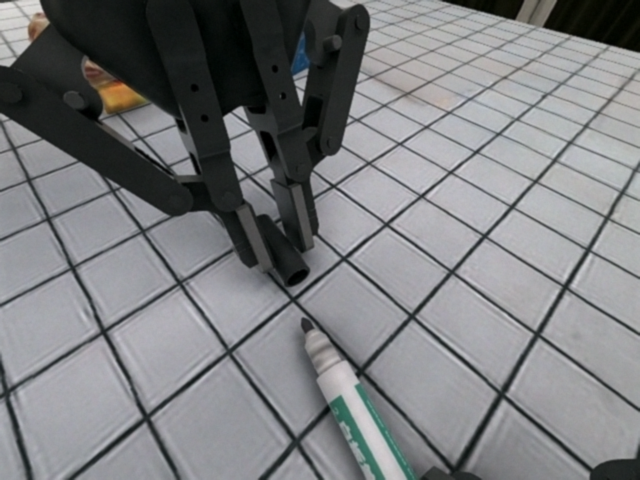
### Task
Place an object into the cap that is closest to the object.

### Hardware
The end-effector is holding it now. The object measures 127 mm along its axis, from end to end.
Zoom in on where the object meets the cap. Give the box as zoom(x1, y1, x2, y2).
zoom(220, 200, 380, 360)
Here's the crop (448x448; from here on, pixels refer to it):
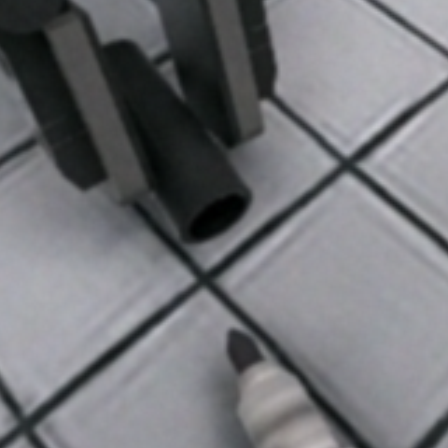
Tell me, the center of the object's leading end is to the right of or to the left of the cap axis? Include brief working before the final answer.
Leading end at (231, 329), cap at (217, 216)
Gap along the axis ≈ 19.9 mm
Pushed straight in, it lands at (172, 238)
Its miss has a component of 49.6 px left
Scale that way ≈ 5.62 px/mm
Offset = 49.6 / 5.62 = 8.8 mm
Answer: left
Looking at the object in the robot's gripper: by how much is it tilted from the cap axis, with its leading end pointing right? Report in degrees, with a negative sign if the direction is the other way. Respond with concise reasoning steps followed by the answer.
Leading end at (231, 329)
20 mm back along its center line: (292, 440)
If it were straight, that would be at (298, 435)
The difference has a component of 8.0 px left
At about 6.67 px/mm, that's 8.0 / 6.67 = 1.2 mm
Its rear end leans asin(1.2 / 20) = 3° that way, so its leading end points right
Answer: 3
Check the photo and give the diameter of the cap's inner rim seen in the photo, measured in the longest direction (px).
67
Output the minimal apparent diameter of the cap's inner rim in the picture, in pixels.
29
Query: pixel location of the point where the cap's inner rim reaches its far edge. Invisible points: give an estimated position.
(224, 228)
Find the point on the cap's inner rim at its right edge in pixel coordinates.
(245, 197)
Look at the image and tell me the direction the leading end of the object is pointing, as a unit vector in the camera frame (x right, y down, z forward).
[-0.50, -0.71, 0.50]
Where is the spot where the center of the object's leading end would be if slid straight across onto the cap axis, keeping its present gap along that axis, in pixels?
(277, 303)
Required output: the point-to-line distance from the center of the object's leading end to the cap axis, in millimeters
9.3
